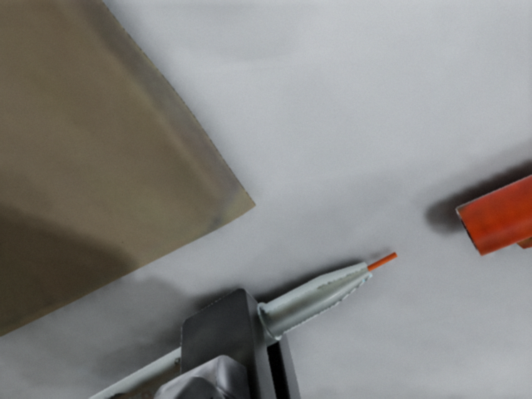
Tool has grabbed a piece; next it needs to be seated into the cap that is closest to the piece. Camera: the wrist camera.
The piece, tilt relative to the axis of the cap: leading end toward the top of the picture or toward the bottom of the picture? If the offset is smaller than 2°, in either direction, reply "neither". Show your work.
Leading end at [396, 254]
50 mm back along its center line: [234, 340]
If it were straight, that would be at [233, 322]
The difference has a component of 16.8 px toward the bottom of the picture
At about 3.64 px/mm, that's 16.8 / 3.64 = 4.6 mm
Its back end leans asin(4.6 / 50) = 5° that way, so its leading end points toward the top of the picture
Answer: up

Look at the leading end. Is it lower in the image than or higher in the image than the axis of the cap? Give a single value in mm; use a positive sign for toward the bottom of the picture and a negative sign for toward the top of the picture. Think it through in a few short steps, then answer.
Leading end at [396, 254], cap at [467, 232]
Gap along the axis ≈ 17.3 mm
Pushed straight in, it lands at [463, 225]
Its miss has a component of 7.4 px toward the top of the picture
Scale that way ≈ 4.36 px/mm
Offset = 7.4 / 4.36 = 1.7 mm
Answer: -1.7

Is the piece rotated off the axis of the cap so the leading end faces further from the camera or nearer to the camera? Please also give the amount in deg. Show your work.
If it were straight, the piece would be seen about 96° from end-on
It's seen about 92° from end-on
Its back end leans 96 - 92 = 4° nearer to the camera, so its leading end points further from the camera
Answer: 4° further

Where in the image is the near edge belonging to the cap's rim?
[468, 231]

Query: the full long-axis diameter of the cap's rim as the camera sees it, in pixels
43

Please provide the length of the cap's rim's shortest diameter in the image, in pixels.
2

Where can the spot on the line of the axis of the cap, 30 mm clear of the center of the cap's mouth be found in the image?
[350, 280]

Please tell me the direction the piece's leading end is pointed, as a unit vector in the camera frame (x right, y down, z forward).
[0.83, -0.51, -0.22]

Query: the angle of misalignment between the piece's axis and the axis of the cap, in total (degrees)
7
